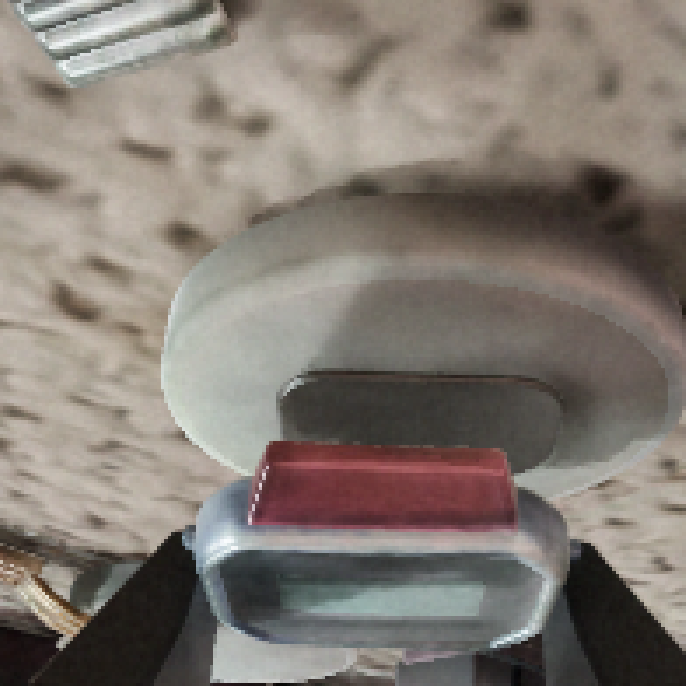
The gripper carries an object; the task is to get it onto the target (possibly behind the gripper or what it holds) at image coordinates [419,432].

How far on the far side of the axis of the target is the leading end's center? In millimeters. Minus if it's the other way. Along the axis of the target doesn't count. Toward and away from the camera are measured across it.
-0.7
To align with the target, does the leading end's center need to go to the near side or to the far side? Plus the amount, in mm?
0.7 mm to the far side
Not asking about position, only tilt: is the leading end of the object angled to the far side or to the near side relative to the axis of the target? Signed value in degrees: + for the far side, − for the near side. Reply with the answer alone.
4
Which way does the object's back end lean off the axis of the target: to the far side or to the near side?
Near side
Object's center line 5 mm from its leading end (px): [381, 582]
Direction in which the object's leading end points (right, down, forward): [0.00, -0.72, 0.69]
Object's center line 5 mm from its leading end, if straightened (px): [381, 583]
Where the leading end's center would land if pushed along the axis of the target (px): [386, 428]
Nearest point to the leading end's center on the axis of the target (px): [417, 540]
